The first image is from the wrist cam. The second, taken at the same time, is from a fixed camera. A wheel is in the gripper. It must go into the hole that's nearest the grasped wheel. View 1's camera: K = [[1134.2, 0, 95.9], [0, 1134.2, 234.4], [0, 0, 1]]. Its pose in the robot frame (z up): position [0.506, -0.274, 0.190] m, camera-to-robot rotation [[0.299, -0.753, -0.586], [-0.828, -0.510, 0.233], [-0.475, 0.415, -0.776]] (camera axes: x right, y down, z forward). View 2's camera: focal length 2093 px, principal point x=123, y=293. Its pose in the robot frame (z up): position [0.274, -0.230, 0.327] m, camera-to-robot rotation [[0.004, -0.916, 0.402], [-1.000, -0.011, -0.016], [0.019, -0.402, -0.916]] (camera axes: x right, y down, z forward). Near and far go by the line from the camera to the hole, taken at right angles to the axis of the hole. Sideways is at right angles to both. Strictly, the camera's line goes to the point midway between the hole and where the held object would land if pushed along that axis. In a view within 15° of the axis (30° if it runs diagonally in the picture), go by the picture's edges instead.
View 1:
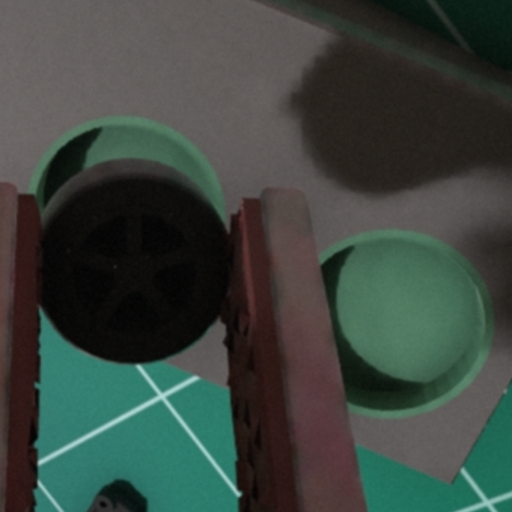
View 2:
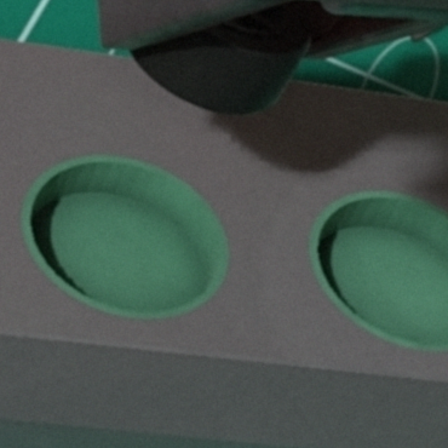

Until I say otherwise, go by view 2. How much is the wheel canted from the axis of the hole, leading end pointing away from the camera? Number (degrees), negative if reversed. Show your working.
Leading end at x=200, y=59
10 mm back along its center line: x=231, y=3
If it were straight, that would be at x=221, y=6
The difference has a component of 7.9 px further from the camera
At about 4.71 px/mm, that's 7.9 / 4.71 = 1.7 mm
Its back end leans asin(1.7 / 10) = 10° that way, so its leading end points nearer to the camera
So: -10

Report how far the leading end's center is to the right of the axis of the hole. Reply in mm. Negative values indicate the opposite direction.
0.5

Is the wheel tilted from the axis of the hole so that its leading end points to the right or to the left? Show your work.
Leading end at x=200, y=59
10 mm back along its center line: x=231, y=3
If it were straight, that would be at x=221, y=6
The difference has a component of 8.0 px to the right
At about 7.41 px/mm, that's 8.0 / 7.41 = 1.1 mm
Its back end leans asin(1.1 / 10) = 6° that way, so its leading end points to the left
So: left

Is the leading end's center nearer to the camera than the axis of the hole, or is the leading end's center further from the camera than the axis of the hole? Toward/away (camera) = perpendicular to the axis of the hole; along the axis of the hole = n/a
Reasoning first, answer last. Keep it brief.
View 2: leading end at x=200, y=59, hole at x=126, y=234
View 1: leading end at x=128, y=249, hole at x=124, y=214
Let g be the gap along the axis, d the offset away from view 2's camera, and s the offset to the right in view 2
s ≈ 0.5 mm
In view 2 it looks 26.2 mm out along the axis: 0.7 g + 0.72 d = 26.2
In view 1 it looks 3.7 mm out along the axis: 0.31 g - 0.91 d + 0.28 s = 3.7
Solving: g = 30.7 mm, d = 6.5 mm
So: further
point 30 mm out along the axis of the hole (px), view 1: x=93, y=278
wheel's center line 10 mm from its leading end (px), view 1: x=133, y=270
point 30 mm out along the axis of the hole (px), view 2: x=182, y=91
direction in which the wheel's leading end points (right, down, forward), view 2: [-0.40, 0.69, 0.60]
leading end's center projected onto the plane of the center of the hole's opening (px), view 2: x=141, y=206
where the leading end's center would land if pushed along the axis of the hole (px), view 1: x=155, y=187
